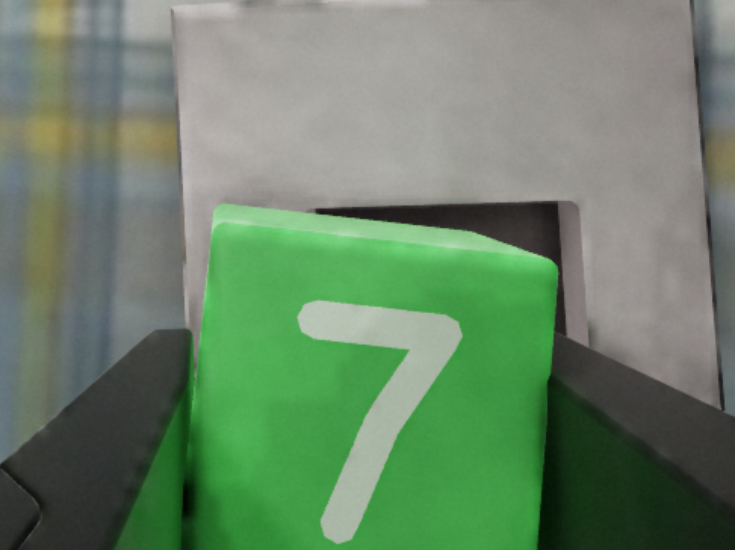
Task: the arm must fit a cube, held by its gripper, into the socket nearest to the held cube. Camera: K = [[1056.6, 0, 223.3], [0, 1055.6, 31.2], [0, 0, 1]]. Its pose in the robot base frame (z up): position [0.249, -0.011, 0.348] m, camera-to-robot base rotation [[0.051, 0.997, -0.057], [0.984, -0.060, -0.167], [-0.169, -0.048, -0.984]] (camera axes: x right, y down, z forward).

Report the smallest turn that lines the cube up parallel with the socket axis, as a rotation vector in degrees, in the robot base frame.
[10, 3, 0]
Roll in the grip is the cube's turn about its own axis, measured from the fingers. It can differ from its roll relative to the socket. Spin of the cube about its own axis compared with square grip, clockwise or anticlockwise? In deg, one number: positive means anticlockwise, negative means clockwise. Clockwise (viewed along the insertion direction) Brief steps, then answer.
Across its leading end, its midline runs from (199, 336) to (466, 366)
Square in the fingers, that would run from (199, 355) to (466, 347)
So it's rolled about 8° clockwise
Answer: -8
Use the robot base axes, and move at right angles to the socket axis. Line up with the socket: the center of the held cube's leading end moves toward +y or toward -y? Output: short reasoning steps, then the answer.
Move to the right ≈ 12.6 mm, along [0.05, 1.00, 0.00]
Move toward the bottom of the picture ≈ -0.2 mm, along [1.00, -0.05, 0.00]
y: 12.6 × 1.0 + -0.2 × -0.05 = 12.6 mm
Answer: +y
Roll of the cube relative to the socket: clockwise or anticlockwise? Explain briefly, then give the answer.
Across its leading end, its midline runs from (199, 336) to (466, 366)
Matched to the socket, that would run from (199, 357) to (466, 345)
So it's rolled about 9° clockwise
Answer: clockwise
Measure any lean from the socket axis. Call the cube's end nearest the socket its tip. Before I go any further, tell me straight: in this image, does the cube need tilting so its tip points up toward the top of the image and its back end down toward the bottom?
Yes
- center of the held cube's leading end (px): (332, 351)
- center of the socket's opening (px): (445, 342)
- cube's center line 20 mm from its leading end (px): (355, 393)
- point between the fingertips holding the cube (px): (324, 374)
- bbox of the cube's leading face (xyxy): [184, 201, 477, 505]
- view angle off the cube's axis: 12°
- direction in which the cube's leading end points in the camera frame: [0.00, 0.10, 0.99]
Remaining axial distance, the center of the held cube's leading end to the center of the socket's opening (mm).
Unclear when looking along the axis: probably 0 to 10 mm. A look from the side would help.
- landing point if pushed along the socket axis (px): (336, 339)
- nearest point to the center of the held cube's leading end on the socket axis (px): (447, 355)
